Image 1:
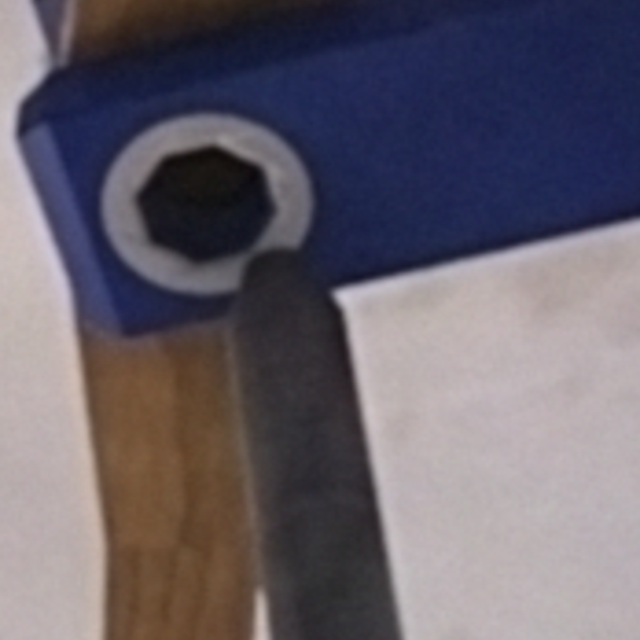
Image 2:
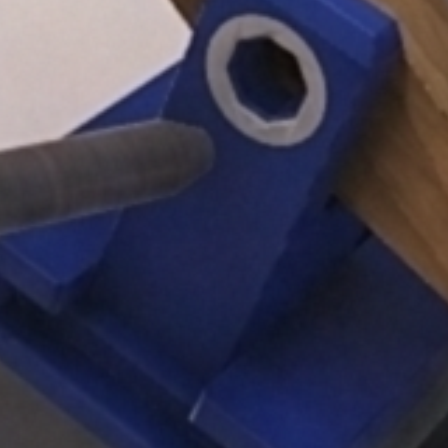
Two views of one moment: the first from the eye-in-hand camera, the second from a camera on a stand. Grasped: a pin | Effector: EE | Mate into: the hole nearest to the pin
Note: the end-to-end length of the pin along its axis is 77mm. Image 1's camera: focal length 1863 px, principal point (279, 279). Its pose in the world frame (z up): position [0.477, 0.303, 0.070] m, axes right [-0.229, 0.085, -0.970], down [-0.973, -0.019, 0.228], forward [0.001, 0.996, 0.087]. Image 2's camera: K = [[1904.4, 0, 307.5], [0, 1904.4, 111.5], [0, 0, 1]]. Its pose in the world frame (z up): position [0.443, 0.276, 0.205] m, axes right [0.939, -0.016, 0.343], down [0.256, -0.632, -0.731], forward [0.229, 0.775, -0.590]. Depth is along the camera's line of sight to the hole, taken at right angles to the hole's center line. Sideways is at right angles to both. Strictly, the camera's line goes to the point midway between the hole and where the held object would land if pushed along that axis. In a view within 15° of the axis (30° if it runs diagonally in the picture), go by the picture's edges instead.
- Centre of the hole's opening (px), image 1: (206, 206)
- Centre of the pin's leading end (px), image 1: (276, 264)
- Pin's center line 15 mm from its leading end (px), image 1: (307, 455)
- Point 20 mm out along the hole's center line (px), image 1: (218, 371)
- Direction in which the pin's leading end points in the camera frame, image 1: [-0.13, -0.81, 0.58]
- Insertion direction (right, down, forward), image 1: [-0.07, -0.55, 0.83]
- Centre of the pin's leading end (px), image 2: (203, 149)
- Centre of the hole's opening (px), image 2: (265, 80)
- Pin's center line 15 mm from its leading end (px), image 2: (84, 174)
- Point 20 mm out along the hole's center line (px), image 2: (158, 157)
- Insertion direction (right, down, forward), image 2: [0.51, -0.39, 0.76]
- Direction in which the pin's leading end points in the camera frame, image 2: [0.75, -0.15, 0.64]
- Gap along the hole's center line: 0.99 cm
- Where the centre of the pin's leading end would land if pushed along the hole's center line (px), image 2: (253, 112)
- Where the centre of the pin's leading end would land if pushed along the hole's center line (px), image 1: (267, 188)
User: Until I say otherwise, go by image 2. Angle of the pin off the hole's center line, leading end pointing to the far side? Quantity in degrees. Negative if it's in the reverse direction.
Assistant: -8
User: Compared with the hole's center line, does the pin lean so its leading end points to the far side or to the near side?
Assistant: Near side
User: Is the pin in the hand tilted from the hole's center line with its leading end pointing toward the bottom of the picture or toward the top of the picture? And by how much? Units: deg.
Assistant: 19° down
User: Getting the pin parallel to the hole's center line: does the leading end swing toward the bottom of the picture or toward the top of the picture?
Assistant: Up
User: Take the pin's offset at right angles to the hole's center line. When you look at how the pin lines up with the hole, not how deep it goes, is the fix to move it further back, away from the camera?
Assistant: No
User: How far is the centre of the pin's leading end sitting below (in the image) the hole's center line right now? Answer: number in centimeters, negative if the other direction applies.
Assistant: 0.20
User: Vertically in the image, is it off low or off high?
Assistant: Low
